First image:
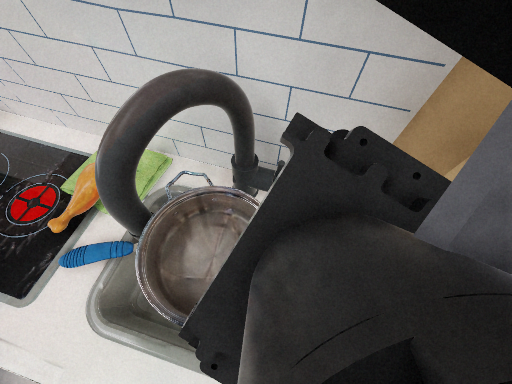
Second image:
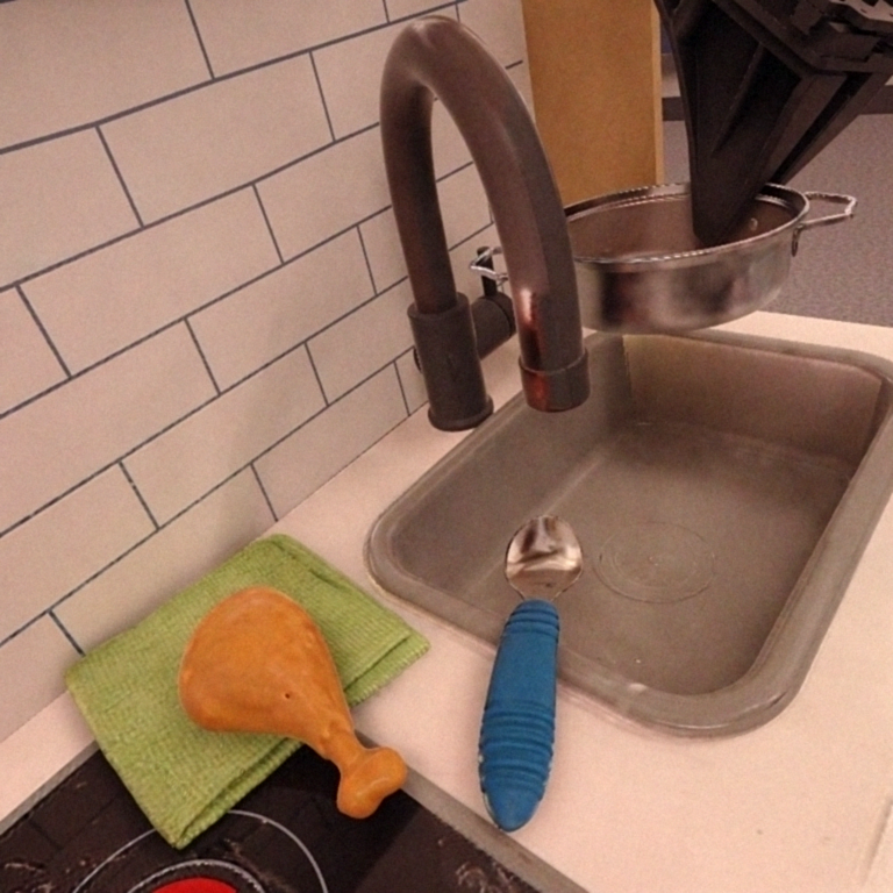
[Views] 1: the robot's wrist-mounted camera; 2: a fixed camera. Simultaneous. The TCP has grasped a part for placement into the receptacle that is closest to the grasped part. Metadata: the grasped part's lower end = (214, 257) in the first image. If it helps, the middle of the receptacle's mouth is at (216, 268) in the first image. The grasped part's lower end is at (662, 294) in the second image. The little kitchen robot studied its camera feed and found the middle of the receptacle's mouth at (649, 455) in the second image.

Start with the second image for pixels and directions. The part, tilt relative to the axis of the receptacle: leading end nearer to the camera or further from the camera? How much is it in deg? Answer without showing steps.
5° nearer
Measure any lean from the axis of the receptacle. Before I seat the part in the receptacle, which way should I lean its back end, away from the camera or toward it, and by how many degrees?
Toward the camera, by 5 degrees.
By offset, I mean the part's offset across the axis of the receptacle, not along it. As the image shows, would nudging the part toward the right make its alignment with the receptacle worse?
Yes
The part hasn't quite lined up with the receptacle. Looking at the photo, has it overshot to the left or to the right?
It has overshot to the right.
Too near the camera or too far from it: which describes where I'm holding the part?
Too far from it.
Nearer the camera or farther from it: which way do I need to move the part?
Nearer the camera.
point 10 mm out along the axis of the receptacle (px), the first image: (215, 266)
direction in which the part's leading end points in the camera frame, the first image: [-0.11, 0.52, 0.85]
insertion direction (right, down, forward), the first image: [-0.03, 0.50, 0.86]
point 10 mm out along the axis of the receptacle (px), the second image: (648, 437)
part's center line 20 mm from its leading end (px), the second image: (661, 245)
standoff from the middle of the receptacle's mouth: 75 mm
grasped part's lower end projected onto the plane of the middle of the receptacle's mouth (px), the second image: (666, 445)
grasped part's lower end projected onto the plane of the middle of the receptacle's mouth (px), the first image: (223, 274)
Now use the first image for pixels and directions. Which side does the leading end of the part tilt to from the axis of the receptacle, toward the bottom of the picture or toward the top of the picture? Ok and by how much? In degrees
1° down
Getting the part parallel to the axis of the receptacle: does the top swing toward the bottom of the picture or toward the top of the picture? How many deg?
1° down
